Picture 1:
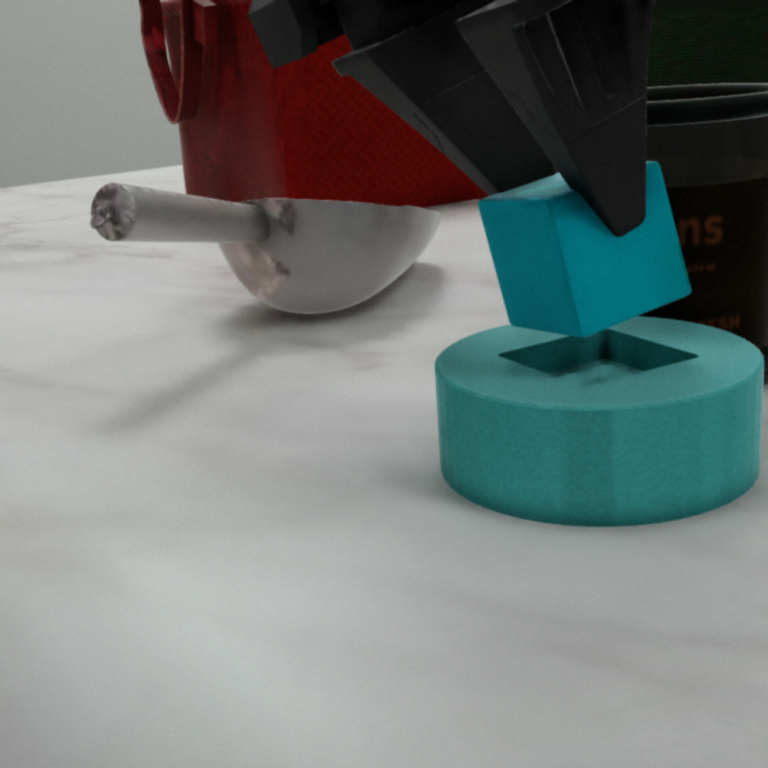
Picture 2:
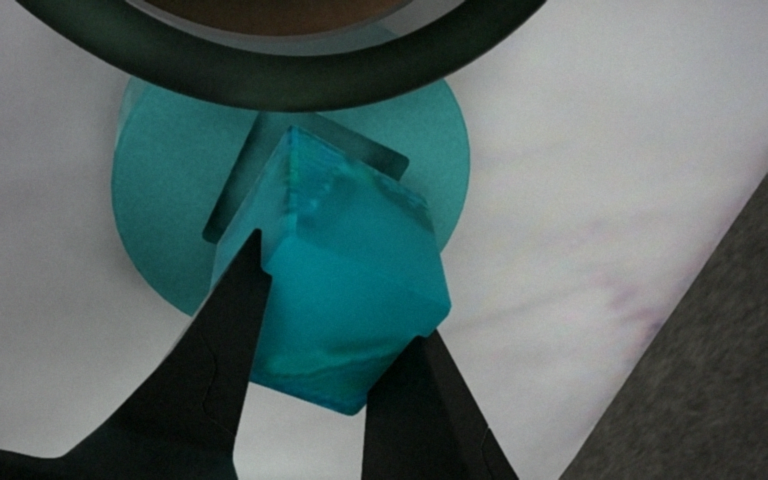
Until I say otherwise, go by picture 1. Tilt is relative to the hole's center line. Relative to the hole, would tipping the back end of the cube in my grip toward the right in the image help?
Yes

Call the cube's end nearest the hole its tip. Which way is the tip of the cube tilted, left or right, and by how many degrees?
Right, 11 degrees

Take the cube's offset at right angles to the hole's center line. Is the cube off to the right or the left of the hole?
It's off to the right.

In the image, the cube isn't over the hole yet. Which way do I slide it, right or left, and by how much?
Left, 1 mm

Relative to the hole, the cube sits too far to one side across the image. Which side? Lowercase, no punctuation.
right
